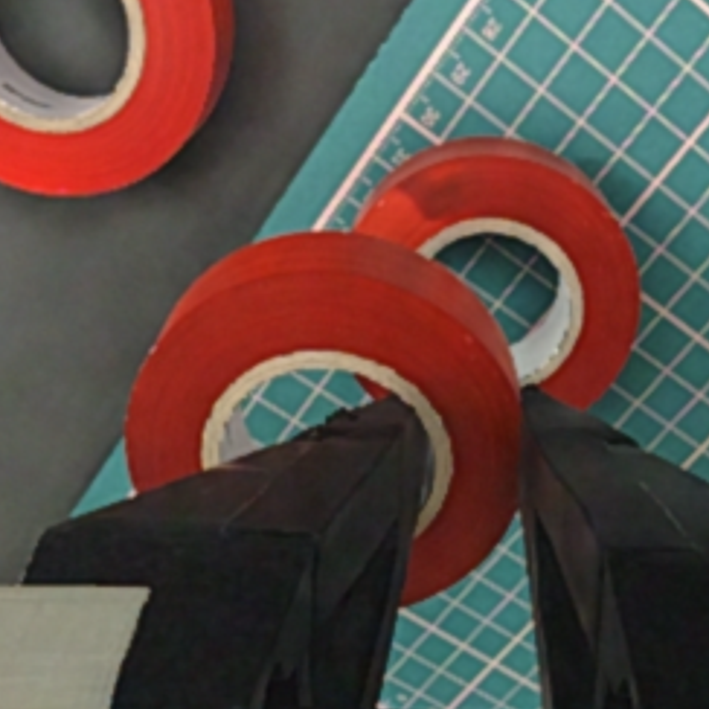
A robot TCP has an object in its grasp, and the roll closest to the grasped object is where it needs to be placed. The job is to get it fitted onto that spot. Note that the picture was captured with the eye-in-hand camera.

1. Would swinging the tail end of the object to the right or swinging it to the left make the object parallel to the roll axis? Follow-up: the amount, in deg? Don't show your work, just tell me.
1 degree left
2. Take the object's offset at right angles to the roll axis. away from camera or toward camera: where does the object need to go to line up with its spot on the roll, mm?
toward camera, 2.9 mm
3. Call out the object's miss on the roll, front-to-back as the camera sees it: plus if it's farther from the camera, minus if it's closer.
+2.9 mm
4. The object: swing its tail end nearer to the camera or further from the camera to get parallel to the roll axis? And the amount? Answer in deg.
1 degree nearer
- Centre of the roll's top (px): (486, 313)
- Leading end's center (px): (339, 405)
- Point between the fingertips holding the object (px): (480, 425)
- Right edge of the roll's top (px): (640, 326)
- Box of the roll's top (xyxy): [335, 158, 642, 446]
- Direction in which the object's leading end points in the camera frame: [-0.03, -0.51, 0.86]
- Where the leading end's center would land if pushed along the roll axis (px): (358, 316)
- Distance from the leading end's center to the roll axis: 25.1 mm
